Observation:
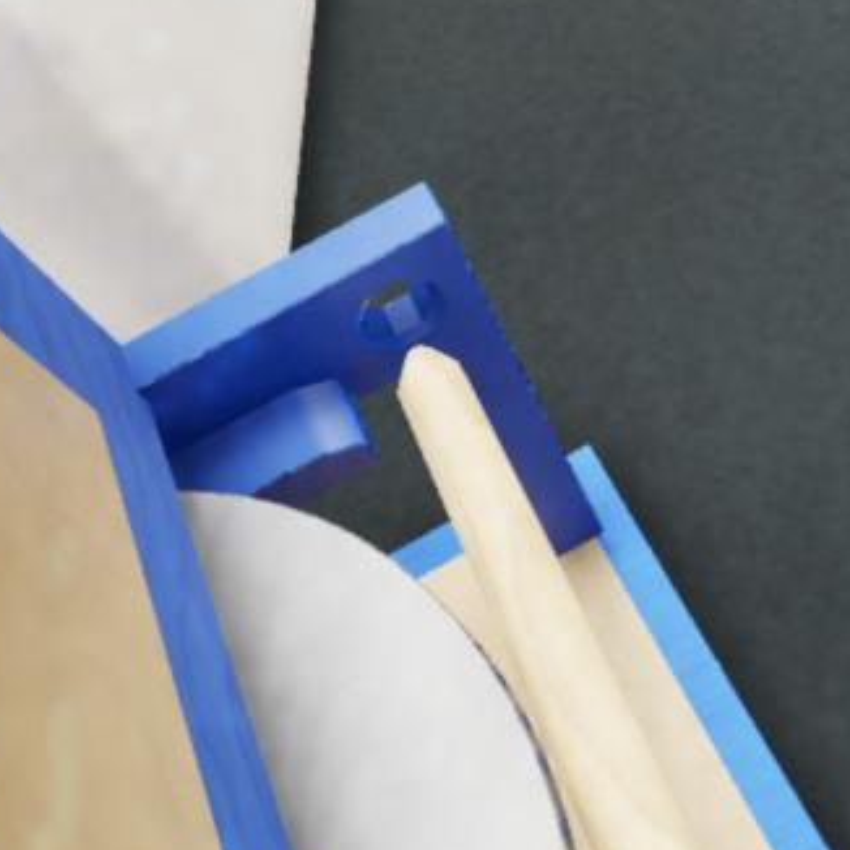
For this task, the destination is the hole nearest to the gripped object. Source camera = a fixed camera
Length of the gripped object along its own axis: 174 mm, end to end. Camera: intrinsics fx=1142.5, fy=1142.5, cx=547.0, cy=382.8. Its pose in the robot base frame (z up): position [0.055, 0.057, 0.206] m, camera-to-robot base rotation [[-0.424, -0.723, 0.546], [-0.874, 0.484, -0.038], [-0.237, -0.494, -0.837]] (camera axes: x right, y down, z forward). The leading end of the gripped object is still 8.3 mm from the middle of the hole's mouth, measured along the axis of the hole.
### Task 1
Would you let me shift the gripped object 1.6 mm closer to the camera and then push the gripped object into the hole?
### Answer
Not yet. That move goes the wrong way. Tilt the gripped object's tail end 12.3° farther from the camera, pivoting on its leading end. Shift the gripped object 1.6 mm farther from the camera. Then push it straight in.

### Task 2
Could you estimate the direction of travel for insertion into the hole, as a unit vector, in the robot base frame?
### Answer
[1.00, 0.00, 0.01]

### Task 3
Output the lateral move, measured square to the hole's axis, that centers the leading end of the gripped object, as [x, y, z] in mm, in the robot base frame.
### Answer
[0.0, -0.2, -1.7]

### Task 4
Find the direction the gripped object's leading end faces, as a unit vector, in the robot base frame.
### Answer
[0.98, -0.01, -0.20]

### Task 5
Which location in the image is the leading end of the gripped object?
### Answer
(419, 356)

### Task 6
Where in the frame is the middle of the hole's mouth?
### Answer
(400, 315)

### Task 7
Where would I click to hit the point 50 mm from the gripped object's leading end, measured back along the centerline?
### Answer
(569, 682)

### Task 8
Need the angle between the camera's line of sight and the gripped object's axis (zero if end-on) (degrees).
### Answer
41.0°

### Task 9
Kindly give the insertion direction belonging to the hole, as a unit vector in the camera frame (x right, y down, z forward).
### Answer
[-0.43, -0.73, 0.54]

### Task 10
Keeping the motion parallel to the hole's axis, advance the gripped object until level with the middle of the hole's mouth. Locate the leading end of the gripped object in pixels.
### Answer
(394, 308)

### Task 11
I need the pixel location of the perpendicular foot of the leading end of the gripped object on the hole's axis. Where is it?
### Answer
(425, 362)
